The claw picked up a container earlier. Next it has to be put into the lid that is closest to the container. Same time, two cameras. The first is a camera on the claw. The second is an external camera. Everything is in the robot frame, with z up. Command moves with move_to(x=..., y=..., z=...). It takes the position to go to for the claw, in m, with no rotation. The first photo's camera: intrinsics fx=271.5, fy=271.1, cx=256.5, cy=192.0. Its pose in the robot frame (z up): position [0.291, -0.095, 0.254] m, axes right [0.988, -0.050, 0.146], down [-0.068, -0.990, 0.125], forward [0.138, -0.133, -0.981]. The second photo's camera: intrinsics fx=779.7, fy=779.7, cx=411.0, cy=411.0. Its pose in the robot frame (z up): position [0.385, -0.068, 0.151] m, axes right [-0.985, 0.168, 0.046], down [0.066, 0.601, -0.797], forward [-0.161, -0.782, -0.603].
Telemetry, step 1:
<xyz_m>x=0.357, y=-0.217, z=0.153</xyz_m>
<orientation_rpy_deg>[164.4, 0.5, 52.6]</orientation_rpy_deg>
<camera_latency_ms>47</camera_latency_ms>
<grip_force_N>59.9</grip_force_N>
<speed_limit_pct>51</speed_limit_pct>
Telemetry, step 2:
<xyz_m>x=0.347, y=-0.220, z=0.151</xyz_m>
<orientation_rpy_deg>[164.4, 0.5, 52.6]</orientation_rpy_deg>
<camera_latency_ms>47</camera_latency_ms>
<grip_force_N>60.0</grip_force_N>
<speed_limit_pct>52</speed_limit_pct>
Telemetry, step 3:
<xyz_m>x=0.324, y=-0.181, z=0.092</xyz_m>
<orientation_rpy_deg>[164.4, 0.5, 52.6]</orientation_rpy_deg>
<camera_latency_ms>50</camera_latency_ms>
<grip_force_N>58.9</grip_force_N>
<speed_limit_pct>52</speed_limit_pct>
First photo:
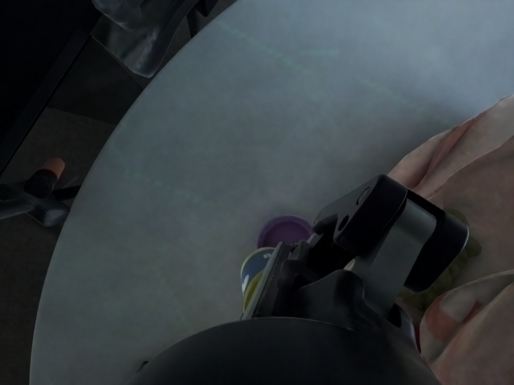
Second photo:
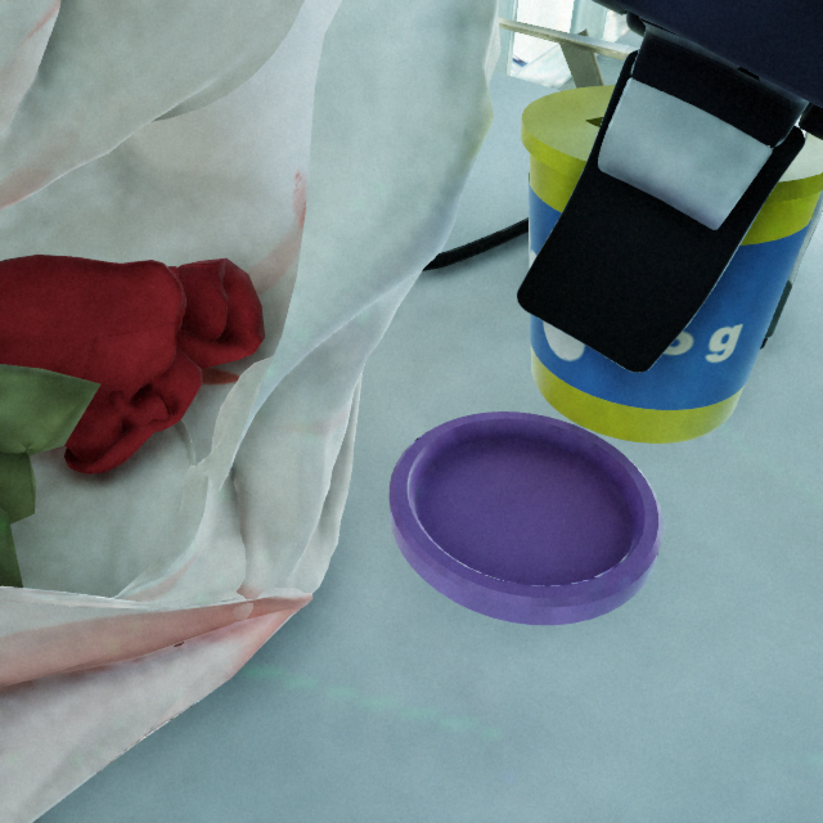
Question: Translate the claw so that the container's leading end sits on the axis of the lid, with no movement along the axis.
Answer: move_to(x=0.345, y=-0.171, z=0.092)
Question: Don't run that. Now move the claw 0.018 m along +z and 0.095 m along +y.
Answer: move_to(x=0.324, y=-0.086, z=0.110)
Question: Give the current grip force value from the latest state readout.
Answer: 58.9 N
